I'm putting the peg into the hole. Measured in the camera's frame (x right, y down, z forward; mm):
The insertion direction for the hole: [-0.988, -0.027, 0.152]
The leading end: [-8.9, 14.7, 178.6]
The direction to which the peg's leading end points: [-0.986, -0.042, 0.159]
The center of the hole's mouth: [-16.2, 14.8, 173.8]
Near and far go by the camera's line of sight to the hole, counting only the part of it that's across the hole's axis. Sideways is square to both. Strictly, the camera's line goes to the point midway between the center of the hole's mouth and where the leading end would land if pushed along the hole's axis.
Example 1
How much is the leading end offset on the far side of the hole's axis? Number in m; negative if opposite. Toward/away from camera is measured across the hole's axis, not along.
0.006

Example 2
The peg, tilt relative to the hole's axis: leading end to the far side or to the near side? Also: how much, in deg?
0°

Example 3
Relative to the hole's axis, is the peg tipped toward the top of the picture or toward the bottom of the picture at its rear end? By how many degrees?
down, 1°

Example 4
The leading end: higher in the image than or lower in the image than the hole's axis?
higher
